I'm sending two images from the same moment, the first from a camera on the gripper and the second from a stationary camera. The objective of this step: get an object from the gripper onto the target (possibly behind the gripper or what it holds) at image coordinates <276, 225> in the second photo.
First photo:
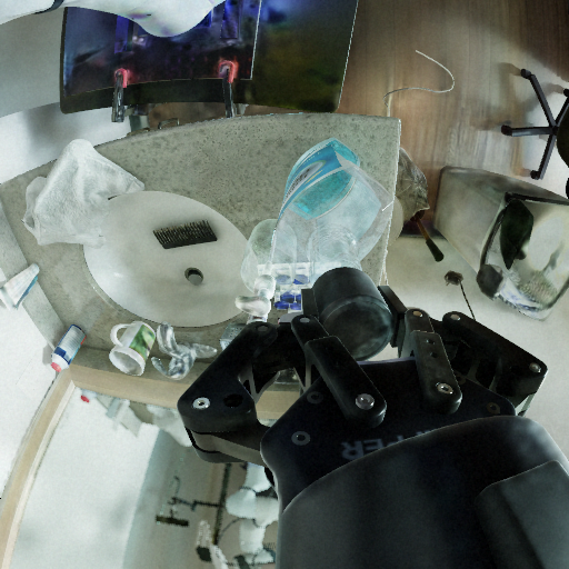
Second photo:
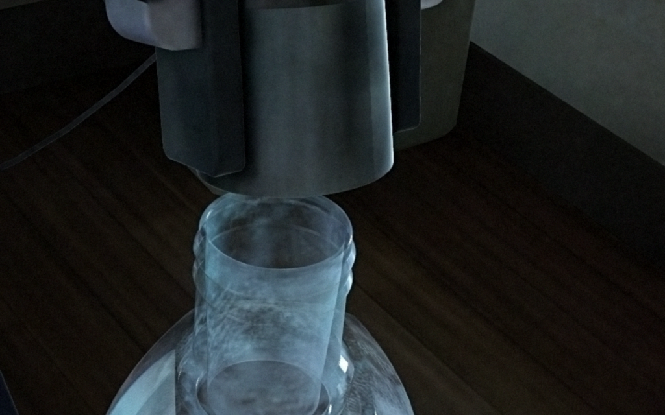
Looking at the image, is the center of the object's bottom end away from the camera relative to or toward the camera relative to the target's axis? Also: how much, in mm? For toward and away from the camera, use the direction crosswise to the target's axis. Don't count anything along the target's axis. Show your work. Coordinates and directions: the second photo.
The second photo: leading end at [295, 166], target at [276, 225]
The first photo: leading end at [343, 297], target at [336, 281]
Let g be the gap along the axis, d the offset away from the second photo's camera, and s the offset to the right in the second photo
s ≈ 3.0 mm
In the second photo it looks 13.1 mm out along the axis: 0.82 g + 0.58 d = 13.1
In the first photo it looks 10.7 mm out along the axis: 0.61 g - 0.54 d + 0.58 s = 10.7
Solving: g = 15.4 mm, d = 0.8 mm
Answer: Away, 0.8 mm

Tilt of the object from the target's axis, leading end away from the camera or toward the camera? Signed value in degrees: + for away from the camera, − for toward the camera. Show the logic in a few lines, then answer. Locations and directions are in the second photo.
If it were straight, the object would be seen about 57° from end-on
It's seen about 72° from end-on
Its back end leans 72 - 57 = 15° away from the camera, so its leading end points toward the camera
Answer: -15

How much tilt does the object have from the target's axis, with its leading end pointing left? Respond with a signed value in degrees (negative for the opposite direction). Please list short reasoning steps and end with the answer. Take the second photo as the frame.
Leading end at [295, 166]
30 mm back along its center line: [288, 31]
If it were straight, that would be at [306, 44]
The difference has a component of 18.3 px left
At about 4.8 px/mm, that's 18.3 / 4.8 = 3.8 mm
Its back end leans asin(3.8 / 30) = 7° that way, so its leading end points right
Answer: -7

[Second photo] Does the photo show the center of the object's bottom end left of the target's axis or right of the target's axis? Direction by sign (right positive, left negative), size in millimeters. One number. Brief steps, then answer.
Leading end at [295, 166], target at [276, 225]
Gap along the axis ≈ 15.5 mm
Pushed straight on, it lands at [290, 224]
Its miss has a component of 13.3 px right
Scale that way ≈ 4.46 px/mm
Offset = 13.3 / 4.46 = 3.0 mm
Answer: 3.0
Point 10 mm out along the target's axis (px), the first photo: [338, 290]
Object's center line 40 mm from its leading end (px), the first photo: [356, 330]
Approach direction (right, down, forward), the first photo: [0.06, -0.61, 0.79]
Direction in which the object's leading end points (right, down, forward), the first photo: [0.02, -0.37, 0.93]
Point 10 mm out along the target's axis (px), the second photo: [279, 188]
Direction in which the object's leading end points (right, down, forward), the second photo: [0.04, 0.94, 0.34]
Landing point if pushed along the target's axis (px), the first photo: [341, 282]

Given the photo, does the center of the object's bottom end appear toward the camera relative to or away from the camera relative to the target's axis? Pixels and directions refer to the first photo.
Away

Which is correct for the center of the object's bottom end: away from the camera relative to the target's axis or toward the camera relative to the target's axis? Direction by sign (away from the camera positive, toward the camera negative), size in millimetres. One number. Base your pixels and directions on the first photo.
1.7
